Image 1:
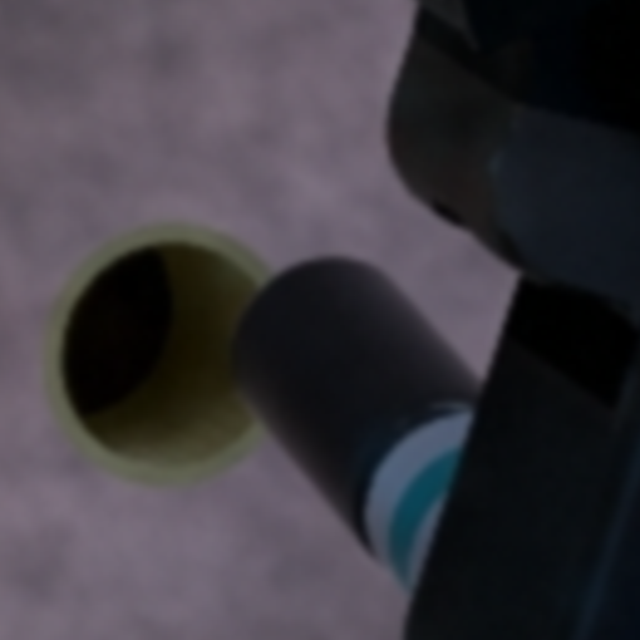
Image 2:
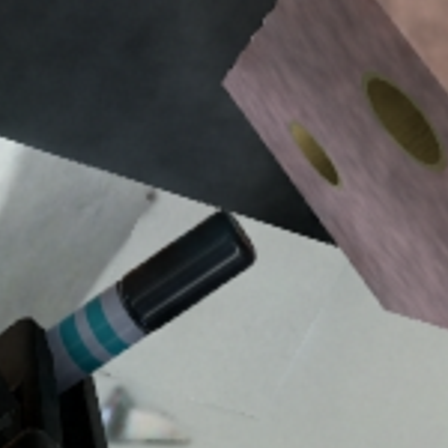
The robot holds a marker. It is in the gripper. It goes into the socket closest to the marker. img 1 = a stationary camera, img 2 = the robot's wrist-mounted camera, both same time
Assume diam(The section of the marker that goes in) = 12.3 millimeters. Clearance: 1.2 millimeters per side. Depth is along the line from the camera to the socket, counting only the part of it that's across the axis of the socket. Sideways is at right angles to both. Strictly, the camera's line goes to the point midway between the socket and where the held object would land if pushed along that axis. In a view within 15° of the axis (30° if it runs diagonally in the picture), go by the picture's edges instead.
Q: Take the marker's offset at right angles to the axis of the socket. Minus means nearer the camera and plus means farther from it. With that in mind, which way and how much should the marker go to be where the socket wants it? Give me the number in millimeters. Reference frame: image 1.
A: -0.7 mm
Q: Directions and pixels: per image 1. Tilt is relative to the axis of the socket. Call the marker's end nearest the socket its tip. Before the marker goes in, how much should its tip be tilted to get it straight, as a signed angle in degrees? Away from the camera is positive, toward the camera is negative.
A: +9°
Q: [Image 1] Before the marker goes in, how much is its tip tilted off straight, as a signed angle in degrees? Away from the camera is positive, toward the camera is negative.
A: -9°
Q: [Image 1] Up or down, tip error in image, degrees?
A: Up 13°
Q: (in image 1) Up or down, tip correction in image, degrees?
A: Down 13°
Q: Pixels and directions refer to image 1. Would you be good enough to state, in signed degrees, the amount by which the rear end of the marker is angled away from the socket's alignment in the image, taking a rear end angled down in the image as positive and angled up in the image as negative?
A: +13°
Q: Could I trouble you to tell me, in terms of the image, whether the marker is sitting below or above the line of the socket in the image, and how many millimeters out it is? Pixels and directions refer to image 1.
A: Above, 4.7 mm
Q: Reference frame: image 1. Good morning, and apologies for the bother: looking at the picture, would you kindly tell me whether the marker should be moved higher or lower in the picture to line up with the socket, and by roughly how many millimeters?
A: Lower, by 4.7 mm
